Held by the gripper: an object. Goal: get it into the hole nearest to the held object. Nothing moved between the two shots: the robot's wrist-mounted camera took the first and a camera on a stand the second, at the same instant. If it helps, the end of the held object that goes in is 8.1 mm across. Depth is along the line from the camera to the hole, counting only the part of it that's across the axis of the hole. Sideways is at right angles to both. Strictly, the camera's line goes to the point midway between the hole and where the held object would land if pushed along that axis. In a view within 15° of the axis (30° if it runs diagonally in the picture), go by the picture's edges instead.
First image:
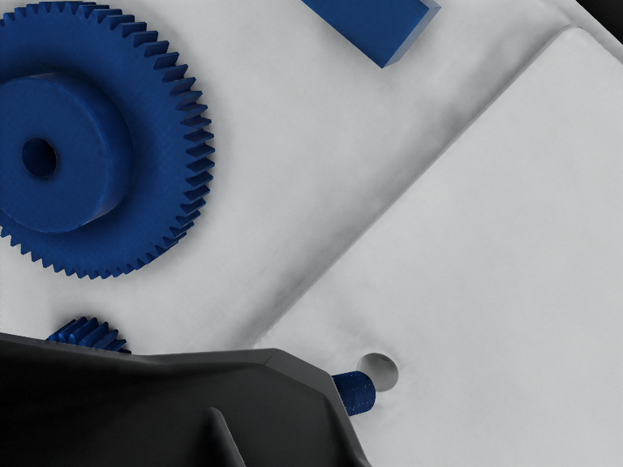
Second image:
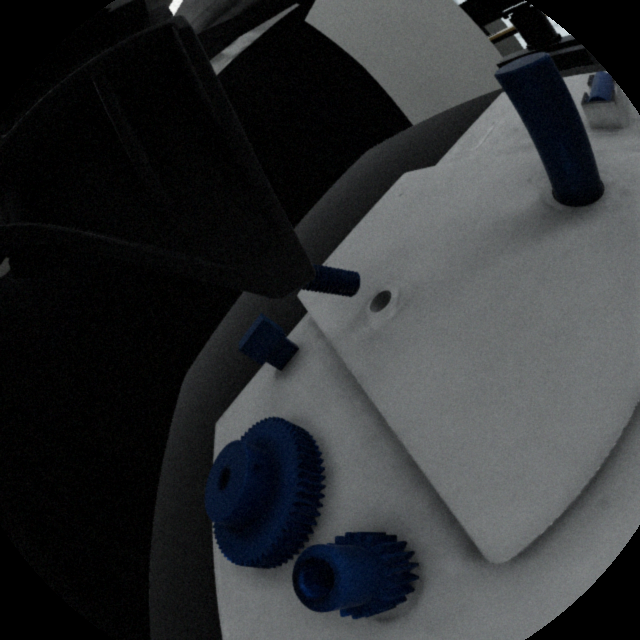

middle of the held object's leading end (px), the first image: (359, 391)
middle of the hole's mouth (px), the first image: (376, 372)
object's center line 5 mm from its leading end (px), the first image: (343, 395)
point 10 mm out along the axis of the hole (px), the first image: (366, 397)
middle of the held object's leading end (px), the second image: (353, 284)
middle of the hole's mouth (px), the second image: (380, 301)
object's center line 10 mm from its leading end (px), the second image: (324, 279)
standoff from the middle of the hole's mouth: 0.011 m
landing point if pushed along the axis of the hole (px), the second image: (375, 305)
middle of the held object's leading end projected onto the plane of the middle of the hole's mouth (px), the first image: (371, 365)
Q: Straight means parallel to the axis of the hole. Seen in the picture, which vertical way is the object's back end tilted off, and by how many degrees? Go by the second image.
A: Down, 28°
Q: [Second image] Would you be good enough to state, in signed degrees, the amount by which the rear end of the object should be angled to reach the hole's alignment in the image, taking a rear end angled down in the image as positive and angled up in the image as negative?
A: -28°
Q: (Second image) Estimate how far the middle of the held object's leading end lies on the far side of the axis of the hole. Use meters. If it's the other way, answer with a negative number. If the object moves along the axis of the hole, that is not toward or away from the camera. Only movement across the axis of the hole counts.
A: 0.000
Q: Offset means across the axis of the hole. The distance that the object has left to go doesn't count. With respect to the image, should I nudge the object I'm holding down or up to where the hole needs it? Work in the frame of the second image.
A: up
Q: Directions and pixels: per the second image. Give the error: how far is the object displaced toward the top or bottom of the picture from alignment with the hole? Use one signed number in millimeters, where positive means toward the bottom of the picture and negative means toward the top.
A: +2 mm
